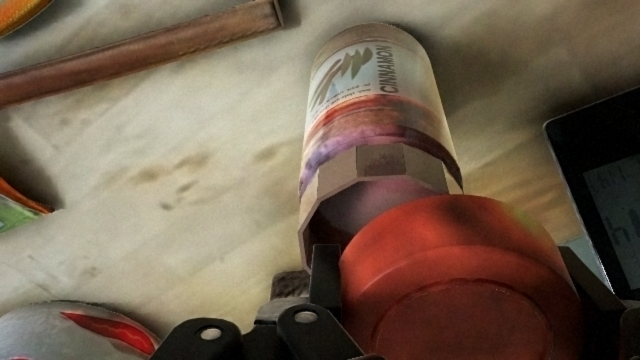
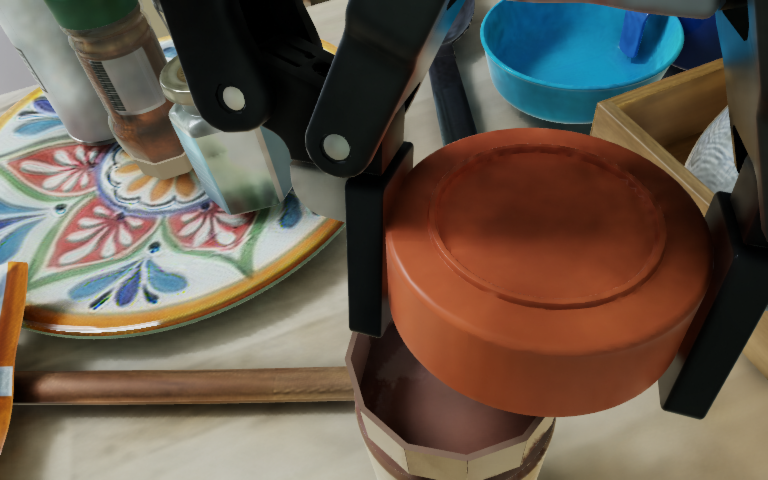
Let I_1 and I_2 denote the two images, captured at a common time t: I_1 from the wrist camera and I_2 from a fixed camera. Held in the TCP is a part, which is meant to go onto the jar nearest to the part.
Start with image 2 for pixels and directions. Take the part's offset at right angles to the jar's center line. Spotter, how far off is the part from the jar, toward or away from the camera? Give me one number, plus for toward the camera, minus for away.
-4 mm
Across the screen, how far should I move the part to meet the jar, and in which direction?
15 mm to the left
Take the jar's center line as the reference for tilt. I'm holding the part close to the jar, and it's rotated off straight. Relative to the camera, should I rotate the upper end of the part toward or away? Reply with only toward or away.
toward
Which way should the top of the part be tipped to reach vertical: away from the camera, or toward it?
toward
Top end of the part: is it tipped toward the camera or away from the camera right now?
away
